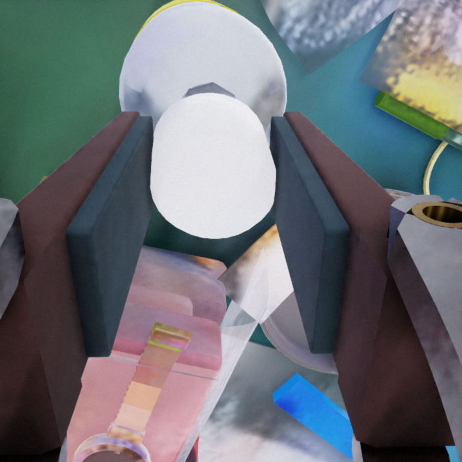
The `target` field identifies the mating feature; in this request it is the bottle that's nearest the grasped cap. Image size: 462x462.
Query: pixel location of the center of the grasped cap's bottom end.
(209, 148)

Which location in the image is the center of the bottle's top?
(209, 123)

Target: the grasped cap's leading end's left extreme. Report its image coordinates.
(152, 148)

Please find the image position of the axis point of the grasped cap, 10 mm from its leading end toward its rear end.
(210, 168)

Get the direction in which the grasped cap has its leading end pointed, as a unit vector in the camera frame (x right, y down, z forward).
[-0.04, -0.62, 0.79]

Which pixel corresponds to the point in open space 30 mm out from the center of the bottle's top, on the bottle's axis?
(210, 146)

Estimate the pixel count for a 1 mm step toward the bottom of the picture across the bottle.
3.0

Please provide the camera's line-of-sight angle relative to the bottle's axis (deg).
11.8

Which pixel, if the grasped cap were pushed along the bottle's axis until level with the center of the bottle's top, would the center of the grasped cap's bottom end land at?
(208, 112)

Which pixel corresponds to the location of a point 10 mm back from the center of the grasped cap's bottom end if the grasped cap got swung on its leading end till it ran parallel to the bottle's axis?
(210, 159)

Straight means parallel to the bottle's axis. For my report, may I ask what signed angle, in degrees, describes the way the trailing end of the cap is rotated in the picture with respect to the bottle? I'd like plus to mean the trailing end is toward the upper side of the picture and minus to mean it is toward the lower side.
-13.1°

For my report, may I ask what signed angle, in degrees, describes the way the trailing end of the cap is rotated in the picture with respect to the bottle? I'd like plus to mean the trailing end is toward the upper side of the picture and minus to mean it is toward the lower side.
-13.1°

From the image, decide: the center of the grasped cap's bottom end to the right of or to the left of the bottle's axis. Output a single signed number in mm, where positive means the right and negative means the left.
-0.2

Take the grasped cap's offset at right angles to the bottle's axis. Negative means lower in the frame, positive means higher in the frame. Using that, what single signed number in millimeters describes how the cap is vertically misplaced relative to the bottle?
+3.7 mm
